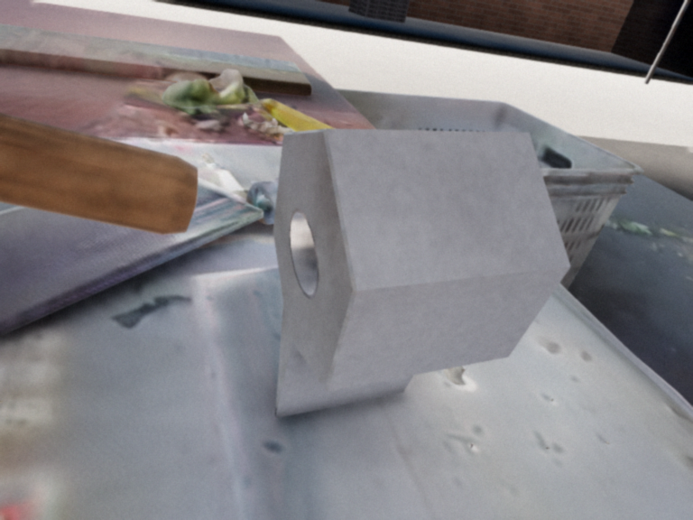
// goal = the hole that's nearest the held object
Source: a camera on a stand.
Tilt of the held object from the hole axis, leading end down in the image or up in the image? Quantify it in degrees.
15.1 degrees down

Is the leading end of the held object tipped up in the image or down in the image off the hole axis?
Down

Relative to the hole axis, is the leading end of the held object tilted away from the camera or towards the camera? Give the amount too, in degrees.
3.3 degrees away

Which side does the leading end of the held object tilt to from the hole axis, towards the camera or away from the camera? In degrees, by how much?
3.3 degrees away
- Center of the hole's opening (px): (302, 253)
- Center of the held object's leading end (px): (195, 200)
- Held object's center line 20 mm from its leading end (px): (95, 177)
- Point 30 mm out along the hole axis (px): (170, 263)
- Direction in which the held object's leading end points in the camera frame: [0.89, 0.18, 0.41]
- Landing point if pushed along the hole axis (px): (299, 196)
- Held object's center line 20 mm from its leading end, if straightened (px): (94, 204)
